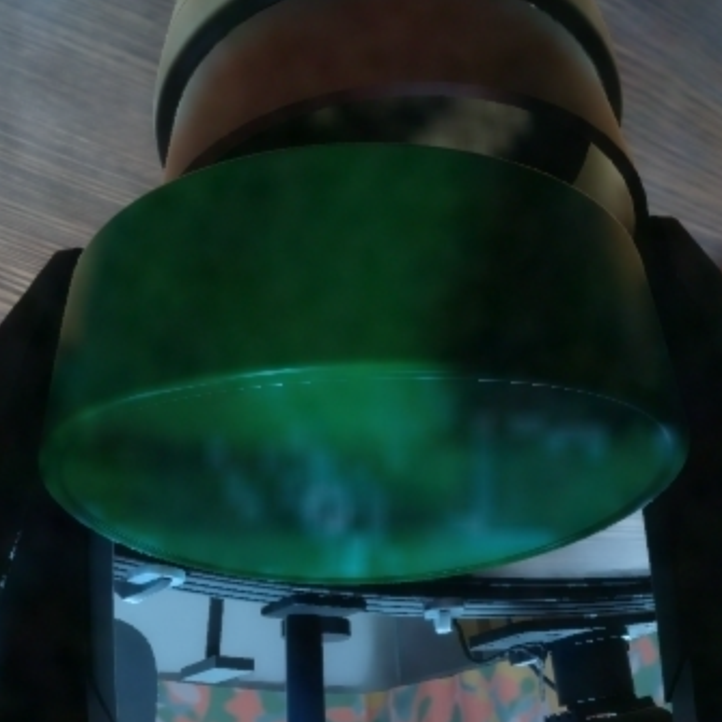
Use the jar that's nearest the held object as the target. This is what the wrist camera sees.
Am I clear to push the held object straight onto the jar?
Not yet. Shift the held object 0.6 cm to the right and 0.3 cm nearer to the camera. Then push it straight on.
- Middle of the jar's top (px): [403, 275]
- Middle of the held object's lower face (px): [359, 344]
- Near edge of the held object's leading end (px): [335, 141]
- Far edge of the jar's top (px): [407, 390]
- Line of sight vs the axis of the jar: 54°
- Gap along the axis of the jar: 0.7 cm
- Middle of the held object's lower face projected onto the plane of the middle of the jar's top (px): [356, 292]
